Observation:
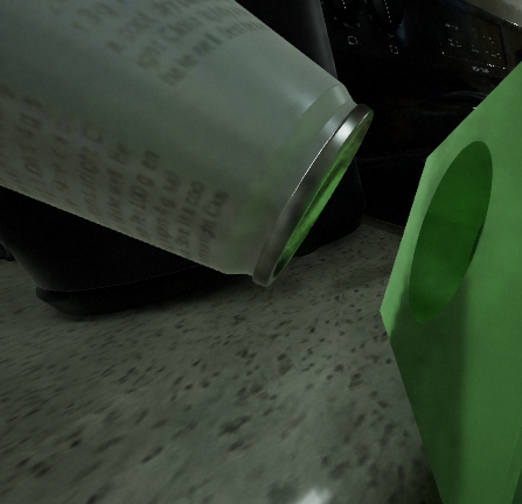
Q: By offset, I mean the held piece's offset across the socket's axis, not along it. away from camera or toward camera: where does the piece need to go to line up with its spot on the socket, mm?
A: toward camera, 3 mm
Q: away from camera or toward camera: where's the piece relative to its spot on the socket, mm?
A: away from camera, 3 mm
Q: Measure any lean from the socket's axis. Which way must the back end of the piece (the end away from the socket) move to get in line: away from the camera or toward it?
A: Away from the camera
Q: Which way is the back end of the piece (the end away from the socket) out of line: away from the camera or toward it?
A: Toward it
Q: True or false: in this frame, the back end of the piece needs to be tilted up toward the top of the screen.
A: False
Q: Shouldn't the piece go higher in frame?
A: Yes
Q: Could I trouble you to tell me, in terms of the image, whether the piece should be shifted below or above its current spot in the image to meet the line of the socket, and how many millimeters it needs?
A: Above, 2 mm
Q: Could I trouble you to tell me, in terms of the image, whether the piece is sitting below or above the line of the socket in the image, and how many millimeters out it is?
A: Below, 2 mm
